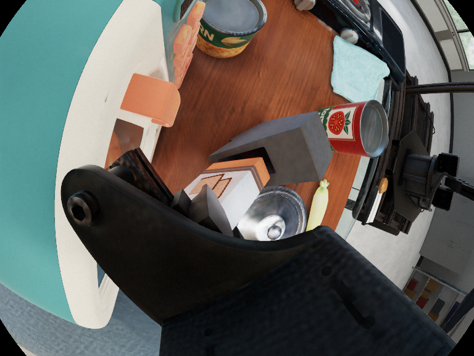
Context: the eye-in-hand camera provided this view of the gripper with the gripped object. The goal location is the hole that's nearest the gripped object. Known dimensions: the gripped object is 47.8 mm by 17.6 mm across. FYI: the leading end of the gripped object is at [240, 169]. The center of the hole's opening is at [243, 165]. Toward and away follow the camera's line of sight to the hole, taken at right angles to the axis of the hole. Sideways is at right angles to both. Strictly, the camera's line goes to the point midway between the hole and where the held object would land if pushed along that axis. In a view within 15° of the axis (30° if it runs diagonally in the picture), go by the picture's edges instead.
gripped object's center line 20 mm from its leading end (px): [225, 185]
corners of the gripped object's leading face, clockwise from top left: [213, 162], [262, 155], [271, 177], [222, 179]
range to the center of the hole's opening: 14.6 cm
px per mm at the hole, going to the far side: 0.9
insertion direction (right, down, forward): [0.58, -0.52, 0.62]
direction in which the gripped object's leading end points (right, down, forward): [0.52, -0.57, 0.64]
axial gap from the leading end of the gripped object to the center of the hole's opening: 5 mm
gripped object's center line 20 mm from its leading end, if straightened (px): [223, 183]
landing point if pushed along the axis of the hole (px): [243, 166]

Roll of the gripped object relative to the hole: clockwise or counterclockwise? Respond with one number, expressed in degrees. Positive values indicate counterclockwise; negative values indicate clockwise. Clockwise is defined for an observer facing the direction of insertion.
-6.9

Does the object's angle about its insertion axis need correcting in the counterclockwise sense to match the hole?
Yes.

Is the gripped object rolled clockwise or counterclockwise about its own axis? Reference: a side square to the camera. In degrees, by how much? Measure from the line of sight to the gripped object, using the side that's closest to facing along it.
31.0° clockwise

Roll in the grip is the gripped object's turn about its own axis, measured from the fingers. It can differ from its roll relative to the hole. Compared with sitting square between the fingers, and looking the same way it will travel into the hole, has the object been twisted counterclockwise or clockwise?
clockwise

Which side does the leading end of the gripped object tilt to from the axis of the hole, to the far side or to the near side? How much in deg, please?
1.5° to the far side

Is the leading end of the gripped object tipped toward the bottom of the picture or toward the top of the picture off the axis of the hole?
up

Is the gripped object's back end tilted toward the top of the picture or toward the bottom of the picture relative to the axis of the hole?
down
